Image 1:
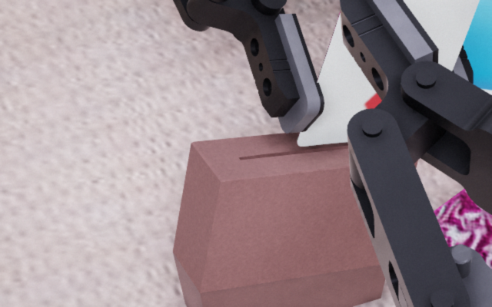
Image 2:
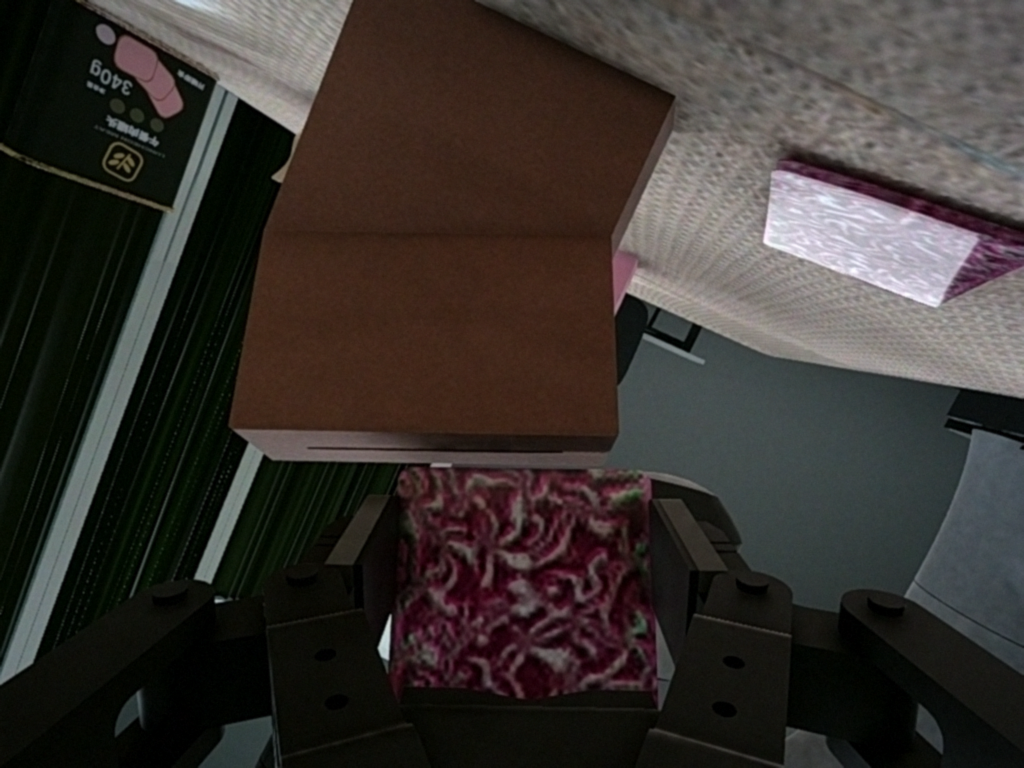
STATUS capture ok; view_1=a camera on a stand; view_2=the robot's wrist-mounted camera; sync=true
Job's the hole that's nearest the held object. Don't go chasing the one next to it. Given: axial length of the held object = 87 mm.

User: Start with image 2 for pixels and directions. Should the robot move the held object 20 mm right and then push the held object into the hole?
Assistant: No. That move goes the wrong way. Swing the held object's back end 7° to the near side, pivoting on its leading end. Move the held object 20 mm left. Then slide it straight in.
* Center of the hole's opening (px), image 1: [310, 150]
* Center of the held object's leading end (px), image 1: [362, 140]
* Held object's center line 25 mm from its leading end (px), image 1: [382, 85]
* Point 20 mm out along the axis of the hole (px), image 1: [321, 103]
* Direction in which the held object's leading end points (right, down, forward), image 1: [-0.22, 0.77, 0.59]
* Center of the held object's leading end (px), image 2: [524, 468]
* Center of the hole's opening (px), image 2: [434, 450]
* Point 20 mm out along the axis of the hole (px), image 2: [428, 540]
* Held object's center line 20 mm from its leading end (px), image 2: [523, 559]
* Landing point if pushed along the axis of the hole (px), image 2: [524, 453]
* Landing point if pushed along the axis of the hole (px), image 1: [360, 148]
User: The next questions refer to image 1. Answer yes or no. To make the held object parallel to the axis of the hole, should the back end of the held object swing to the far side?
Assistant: Yes
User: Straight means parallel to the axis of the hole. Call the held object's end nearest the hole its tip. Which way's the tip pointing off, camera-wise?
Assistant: Away from the camera.
